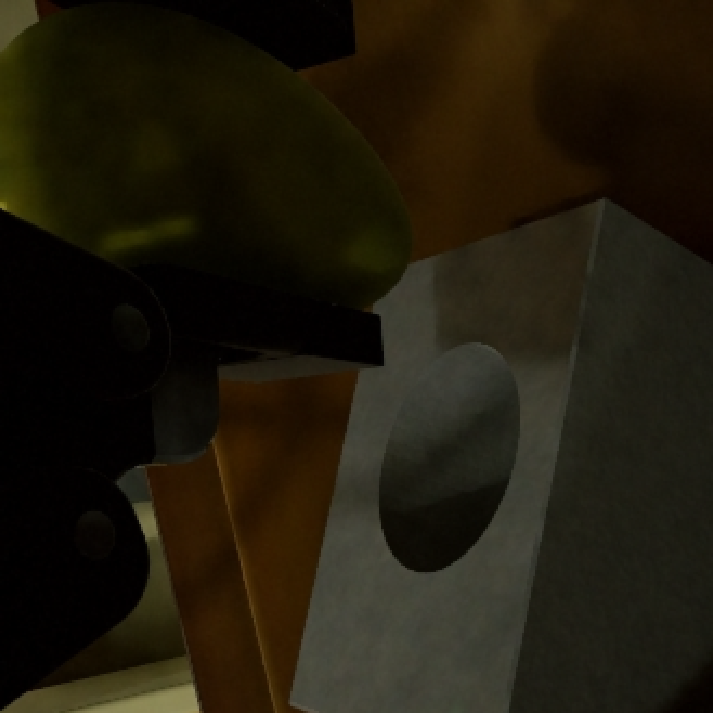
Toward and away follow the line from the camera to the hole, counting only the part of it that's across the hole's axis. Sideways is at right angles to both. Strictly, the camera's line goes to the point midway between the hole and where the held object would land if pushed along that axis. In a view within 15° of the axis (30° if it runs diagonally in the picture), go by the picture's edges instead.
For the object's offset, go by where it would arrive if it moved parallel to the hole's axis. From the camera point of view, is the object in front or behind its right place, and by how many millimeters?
In front, 1.1 mm

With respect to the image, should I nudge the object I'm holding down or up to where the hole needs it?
down

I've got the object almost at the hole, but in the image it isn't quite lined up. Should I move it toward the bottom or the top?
bottom

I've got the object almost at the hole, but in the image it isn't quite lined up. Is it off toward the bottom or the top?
top

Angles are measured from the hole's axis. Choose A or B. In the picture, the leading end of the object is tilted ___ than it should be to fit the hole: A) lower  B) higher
B

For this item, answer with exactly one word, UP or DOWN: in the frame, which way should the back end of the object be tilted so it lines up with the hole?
UP

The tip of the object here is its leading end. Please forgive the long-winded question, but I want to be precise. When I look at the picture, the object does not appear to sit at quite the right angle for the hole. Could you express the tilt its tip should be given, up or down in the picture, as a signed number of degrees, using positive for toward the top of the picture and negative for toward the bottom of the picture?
-7.4°
